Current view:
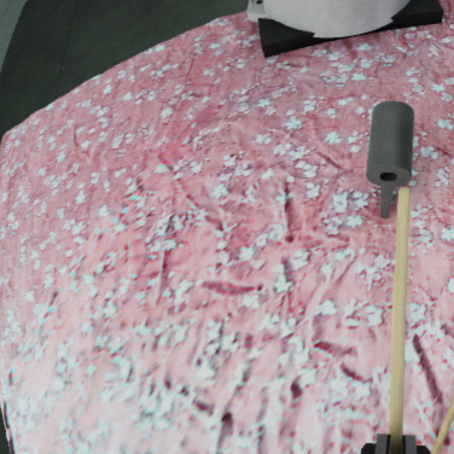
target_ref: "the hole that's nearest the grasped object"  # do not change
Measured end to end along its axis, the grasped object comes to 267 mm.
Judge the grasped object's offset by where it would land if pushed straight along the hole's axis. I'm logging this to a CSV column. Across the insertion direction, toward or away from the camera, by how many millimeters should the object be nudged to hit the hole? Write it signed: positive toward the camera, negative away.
-2.4
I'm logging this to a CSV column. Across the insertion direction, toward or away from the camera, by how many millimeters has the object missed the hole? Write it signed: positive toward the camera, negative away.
2.4
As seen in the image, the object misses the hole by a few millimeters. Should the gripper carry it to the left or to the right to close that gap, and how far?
To the left, 9.6 mm
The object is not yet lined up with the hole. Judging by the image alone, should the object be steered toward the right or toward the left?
Toward the left
